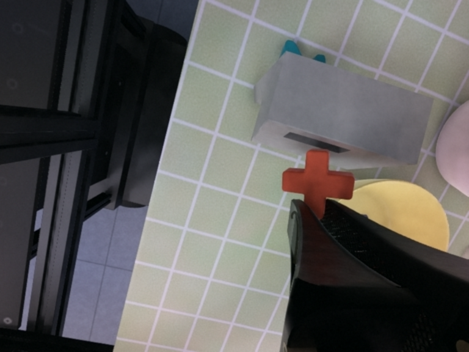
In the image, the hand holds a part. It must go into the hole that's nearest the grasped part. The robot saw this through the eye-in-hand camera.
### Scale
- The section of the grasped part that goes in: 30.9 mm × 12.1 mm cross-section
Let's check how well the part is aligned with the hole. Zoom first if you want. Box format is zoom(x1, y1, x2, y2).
zoom(220, 80, 370, 230)
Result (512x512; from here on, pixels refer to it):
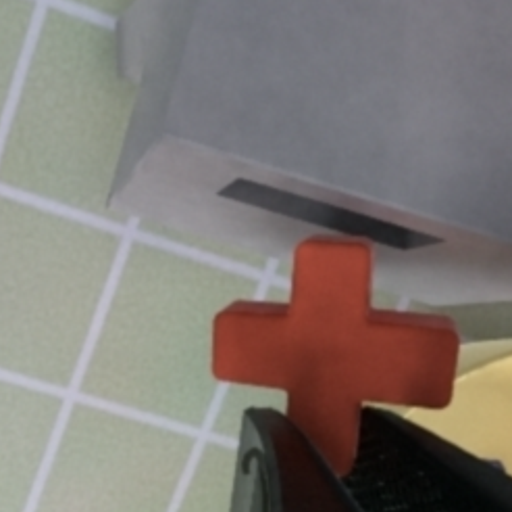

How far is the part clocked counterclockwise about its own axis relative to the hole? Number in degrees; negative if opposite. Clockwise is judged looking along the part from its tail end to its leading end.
+27.6

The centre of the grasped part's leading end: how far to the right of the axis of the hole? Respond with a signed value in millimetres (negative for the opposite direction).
+2

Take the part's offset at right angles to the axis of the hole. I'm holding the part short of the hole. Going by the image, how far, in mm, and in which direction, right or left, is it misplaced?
2 mm, right
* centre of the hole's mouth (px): (326, 216)
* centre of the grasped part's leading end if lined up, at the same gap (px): (319, 241)
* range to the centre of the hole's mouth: 11.9 cm
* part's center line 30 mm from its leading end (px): (321, 439)

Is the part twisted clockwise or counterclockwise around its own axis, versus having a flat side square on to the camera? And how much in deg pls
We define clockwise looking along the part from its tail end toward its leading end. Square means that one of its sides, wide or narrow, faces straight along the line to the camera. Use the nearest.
counterclockwise, 5.0°

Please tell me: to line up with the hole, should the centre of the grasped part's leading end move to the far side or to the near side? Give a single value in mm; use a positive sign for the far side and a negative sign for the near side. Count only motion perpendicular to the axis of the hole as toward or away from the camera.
+5

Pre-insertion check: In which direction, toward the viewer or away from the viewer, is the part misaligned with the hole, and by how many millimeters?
Toward the viewer, 5 mm
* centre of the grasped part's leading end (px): (336, 237)

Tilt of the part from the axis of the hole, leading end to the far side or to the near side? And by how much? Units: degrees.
near side, 18.1°

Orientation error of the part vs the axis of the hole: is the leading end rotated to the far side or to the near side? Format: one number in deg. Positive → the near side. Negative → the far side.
+18.1

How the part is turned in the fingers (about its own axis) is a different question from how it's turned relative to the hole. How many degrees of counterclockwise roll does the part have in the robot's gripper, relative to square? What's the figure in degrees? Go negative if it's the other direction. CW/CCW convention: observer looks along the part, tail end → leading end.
+27.0
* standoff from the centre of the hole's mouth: 4 mm
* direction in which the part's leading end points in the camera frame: [-0.01, -0.98, -0.21]
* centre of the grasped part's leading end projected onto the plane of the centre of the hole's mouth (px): (343, 211)

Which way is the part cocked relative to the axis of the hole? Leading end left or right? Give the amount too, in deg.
left, 10.8°

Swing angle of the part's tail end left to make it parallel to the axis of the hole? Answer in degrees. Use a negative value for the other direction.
+10.8
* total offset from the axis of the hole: 5 mm
